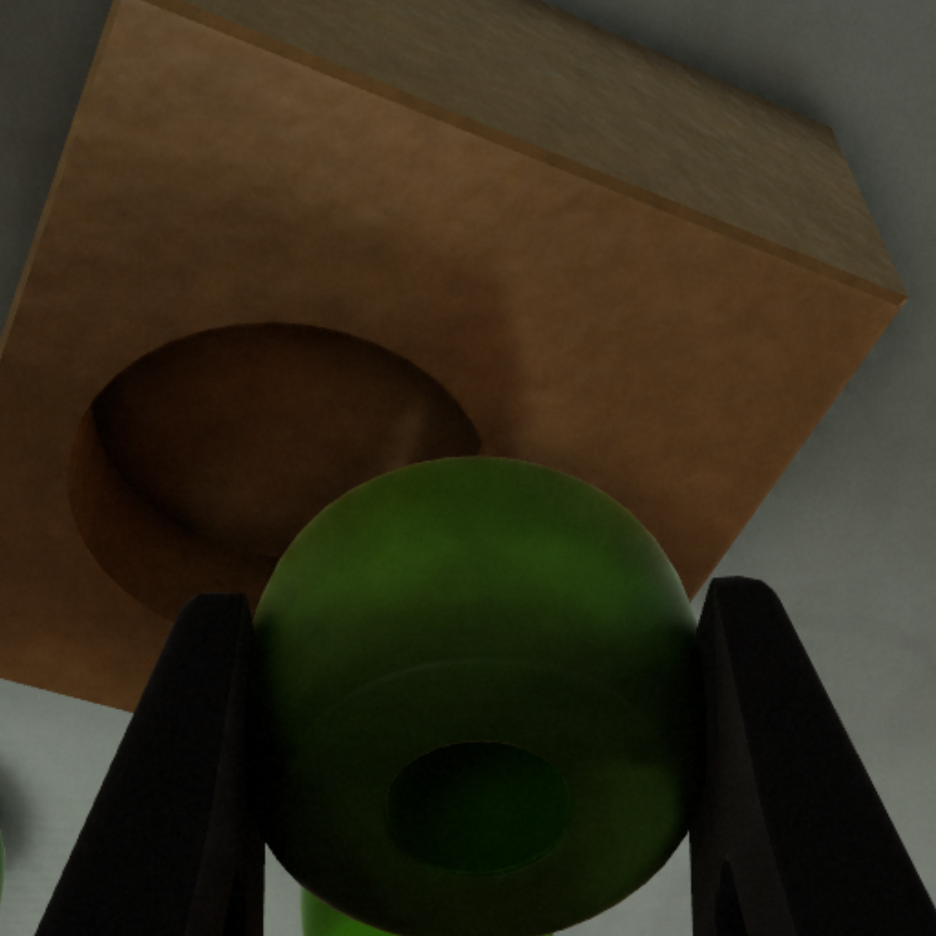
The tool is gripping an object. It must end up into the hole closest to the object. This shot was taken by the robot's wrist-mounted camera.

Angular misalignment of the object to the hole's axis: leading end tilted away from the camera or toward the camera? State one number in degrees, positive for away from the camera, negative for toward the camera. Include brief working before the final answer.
Leading end at (473, 604)
10 mm back along its center line: (476, 708)
If it were straight, that would be at (478, 717)
The difference has a component of 8.2 px toward the camera
At about 11.28 px/mm, that's 8.2 / 11.28 = 0.7 mm
Its rear end leans asin(0.7 / 10) = 4° that way, so its leading end points away from the camera
Answer: +4
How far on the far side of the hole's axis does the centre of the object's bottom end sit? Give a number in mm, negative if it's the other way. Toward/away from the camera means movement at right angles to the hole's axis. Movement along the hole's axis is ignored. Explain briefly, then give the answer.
Leading end at (473, 604), hole at (282, 498)
Gap along the axis ≈ 17.0 mm
Pushed straight in, it lands at (466, 448)
Its miss has a component of 54.9 px toward the camera
Scale that way ≈ 10.34 px/mm
Offset = 54.9 / 10.34 = 5.3 mm
Answer: -5.3
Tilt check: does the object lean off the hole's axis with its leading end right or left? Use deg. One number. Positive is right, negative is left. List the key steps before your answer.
Leading end at (473, 604)
10 mm back along its center line: (476, 708)
If it were straight, that would be at (478, 717)
The difference has a component of 3.3 px left
At about 16.27 px/mm, that's 3.3 / 16.27 = 0.2 mm
Its rear end leans asin(0.2 / 10) = 1° that way, so its leading end points right
Answer: +1
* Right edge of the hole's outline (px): (492, 503)
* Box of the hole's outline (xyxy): [67, 323, 491, 647]
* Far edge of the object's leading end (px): (462, 746)
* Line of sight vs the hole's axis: 40°
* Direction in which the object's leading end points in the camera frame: [-0.05, -0.55, 0.84]
